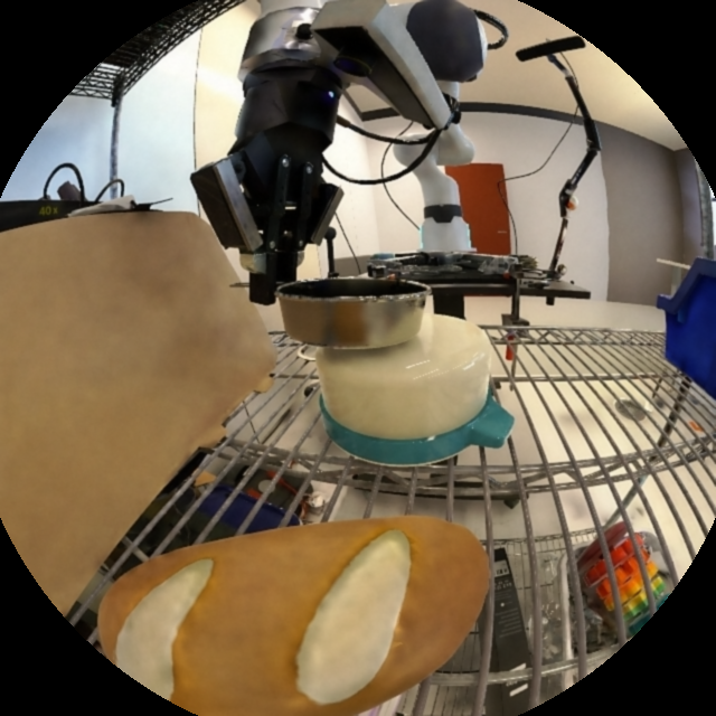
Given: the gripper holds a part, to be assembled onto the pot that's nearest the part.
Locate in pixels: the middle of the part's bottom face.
[352, 326]

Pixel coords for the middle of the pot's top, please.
[402, 332]

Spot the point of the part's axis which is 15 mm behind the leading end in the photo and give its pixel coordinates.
[352, 304]

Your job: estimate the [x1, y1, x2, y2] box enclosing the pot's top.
[321, 312, 484, 368]

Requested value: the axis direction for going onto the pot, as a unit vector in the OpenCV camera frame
[0.12, 0.92, 0.39]

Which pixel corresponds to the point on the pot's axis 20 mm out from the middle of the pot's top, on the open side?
[400, 303]

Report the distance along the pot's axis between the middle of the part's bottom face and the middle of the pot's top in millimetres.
7.4 mm

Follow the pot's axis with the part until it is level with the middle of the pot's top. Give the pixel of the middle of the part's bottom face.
[354, 337]

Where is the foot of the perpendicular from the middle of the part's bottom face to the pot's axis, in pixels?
[401, 321]

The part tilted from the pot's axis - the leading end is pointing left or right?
Left

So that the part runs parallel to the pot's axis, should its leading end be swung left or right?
Right
